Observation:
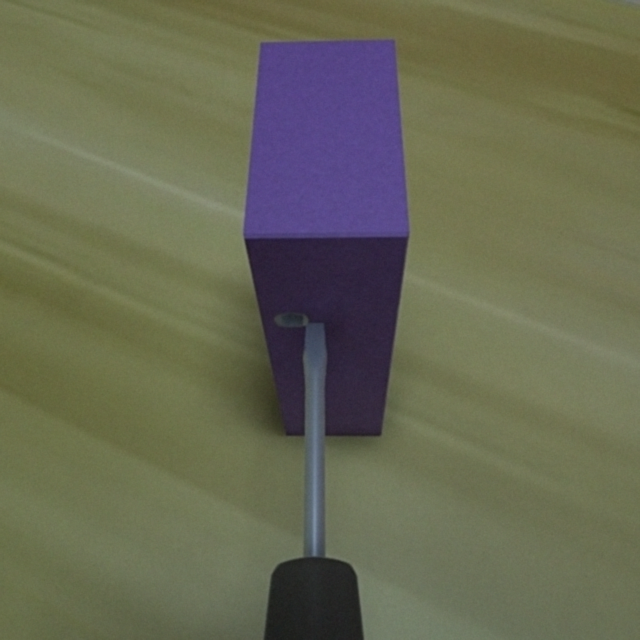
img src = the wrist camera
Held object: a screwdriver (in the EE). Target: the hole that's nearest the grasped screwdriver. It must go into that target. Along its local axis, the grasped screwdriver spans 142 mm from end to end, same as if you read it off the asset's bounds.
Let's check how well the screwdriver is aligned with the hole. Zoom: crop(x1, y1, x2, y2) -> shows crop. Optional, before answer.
crop(200, 270, 400, 470)
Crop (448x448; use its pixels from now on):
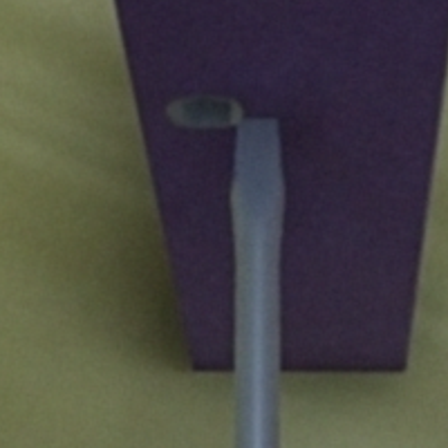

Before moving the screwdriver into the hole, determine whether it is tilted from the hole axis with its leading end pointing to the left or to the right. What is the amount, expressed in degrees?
Left, 0.5 deg

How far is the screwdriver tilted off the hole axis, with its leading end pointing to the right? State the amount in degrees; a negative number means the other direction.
-0.5

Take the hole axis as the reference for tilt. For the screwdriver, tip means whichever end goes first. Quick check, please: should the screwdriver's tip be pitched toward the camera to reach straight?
Yes

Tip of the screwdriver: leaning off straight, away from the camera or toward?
Away

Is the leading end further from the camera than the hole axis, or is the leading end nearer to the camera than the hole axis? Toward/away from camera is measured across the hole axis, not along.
Nearer

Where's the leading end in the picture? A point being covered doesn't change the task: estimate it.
(258, 121)

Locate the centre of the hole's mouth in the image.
(204, 112)

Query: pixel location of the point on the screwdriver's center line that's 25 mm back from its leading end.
(257, 385)

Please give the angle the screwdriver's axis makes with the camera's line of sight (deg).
53.5 deg

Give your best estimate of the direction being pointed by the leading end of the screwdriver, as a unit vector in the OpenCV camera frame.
[0.00, -0.80, 0.60]

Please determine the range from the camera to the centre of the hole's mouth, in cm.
12.8 cm

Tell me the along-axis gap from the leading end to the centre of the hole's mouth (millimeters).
2.3 mm

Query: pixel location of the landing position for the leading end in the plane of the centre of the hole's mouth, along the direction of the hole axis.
(258, 98)
